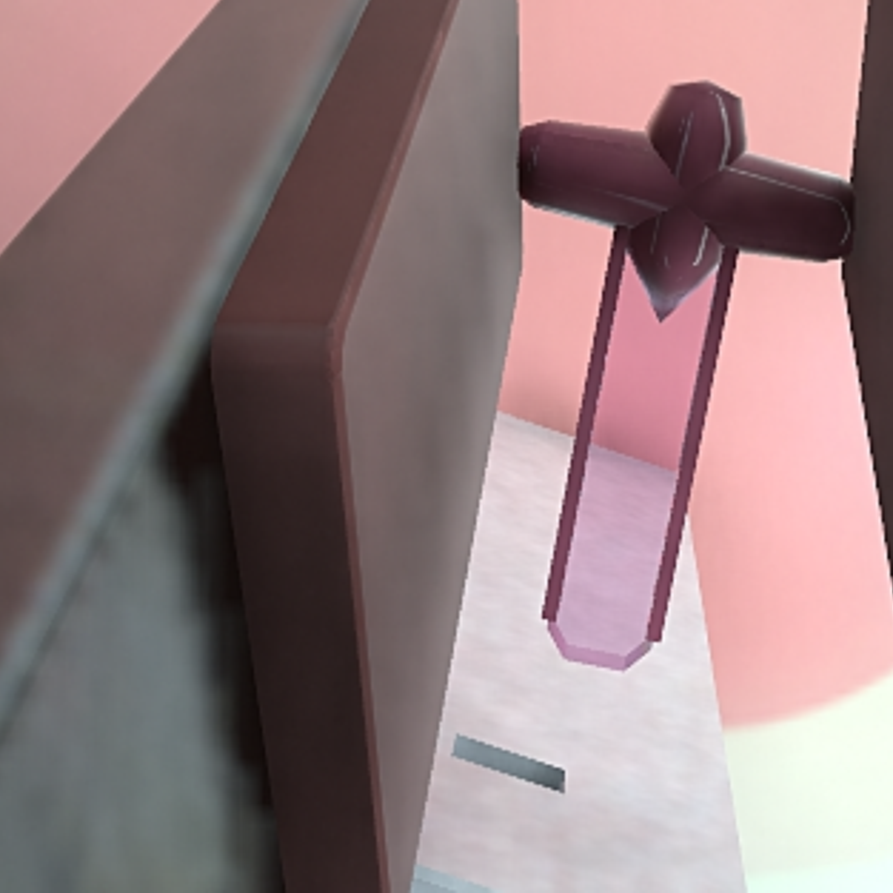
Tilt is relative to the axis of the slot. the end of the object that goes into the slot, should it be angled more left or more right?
left
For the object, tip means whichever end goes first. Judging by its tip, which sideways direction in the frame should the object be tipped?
Left
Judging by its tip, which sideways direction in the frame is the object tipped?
Right
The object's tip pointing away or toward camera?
away
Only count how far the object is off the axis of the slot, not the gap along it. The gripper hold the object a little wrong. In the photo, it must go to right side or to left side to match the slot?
Left side
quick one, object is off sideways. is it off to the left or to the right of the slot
to the right
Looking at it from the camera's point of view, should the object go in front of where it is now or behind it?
behind
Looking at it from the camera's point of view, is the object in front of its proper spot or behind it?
front
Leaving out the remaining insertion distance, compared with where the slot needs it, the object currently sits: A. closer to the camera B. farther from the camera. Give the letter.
A
